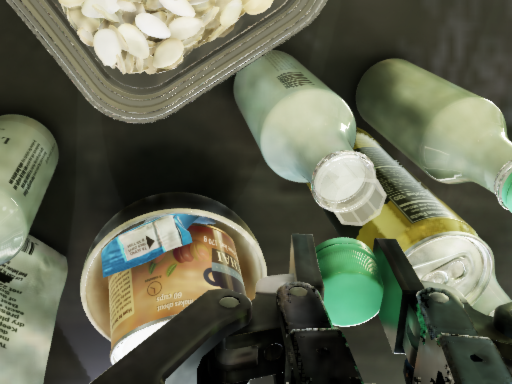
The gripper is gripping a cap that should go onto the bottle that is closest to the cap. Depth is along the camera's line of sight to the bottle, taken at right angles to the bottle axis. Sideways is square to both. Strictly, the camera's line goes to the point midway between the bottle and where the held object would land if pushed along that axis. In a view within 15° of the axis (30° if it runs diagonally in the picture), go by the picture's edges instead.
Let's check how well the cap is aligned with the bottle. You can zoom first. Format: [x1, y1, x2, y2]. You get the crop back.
[210, 154, 440, 384]
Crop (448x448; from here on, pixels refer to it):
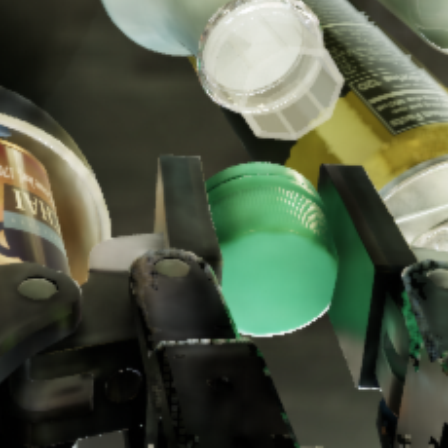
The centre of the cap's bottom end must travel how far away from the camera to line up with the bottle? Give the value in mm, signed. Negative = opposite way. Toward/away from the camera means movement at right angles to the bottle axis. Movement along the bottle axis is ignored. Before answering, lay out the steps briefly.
Leading end at (253, 216), bottle at (291, 94)
Gap along the axis ≈ 11.8 mm
Pushed straight on, it lands at (233, 181)
Its miss has a component of 42.0 px away from the camera
Scale that way ≈ 4.16 px/mm
Offset = 42.0 / 4.16 = 10.1 mm
=> -10.1
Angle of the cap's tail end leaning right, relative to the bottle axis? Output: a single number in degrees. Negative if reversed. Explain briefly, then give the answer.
Leading end at (253, 216)
10 mm back along its center line: (261, 253)
If it were straight, that would be at (273, 250)
The difference has a component of 11.3 px left
At about 5.7 px/mm, that's 11.3 / 5.7 = 2.0 mm
Its tail end leans asin(2.0 / 10) = 12° that way, so its leading end points right
=> -12
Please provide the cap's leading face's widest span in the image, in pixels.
137 px
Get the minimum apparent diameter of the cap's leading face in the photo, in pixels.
105 px
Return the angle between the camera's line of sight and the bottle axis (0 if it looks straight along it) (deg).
37°
